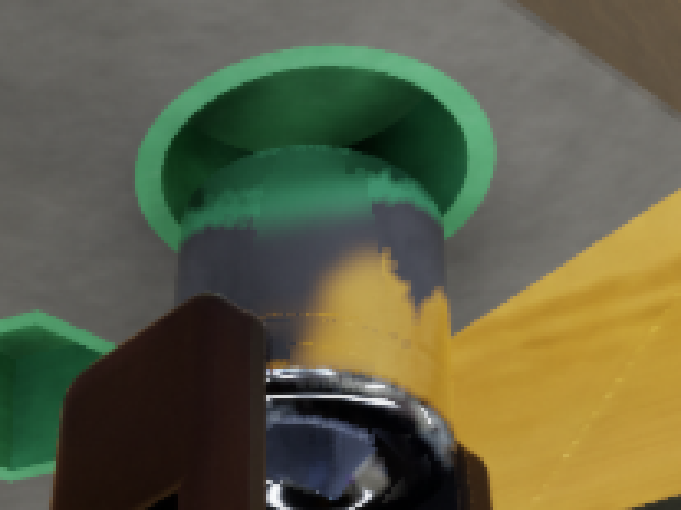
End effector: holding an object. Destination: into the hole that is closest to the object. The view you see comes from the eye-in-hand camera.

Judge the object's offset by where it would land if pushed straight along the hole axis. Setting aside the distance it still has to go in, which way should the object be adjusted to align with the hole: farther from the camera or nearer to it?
Nearer
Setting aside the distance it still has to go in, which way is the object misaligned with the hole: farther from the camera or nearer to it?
Farther
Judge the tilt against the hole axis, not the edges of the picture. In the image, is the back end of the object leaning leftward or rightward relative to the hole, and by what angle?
Leftward, 5.9°
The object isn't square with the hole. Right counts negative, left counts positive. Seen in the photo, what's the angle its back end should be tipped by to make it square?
-5.9°
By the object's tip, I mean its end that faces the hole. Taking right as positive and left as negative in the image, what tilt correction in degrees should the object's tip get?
-5.9°
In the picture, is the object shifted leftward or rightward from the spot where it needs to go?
It's shifted leftward.
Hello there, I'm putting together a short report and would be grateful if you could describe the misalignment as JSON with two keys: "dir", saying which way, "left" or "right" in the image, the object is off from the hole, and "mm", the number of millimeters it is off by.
{"dir": "left", "mm": 1.0}
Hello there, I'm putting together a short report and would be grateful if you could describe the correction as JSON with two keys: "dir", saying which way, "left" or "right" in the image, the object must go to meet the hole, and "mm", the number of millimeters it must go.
{"dir": "right", "mm": 1.0}
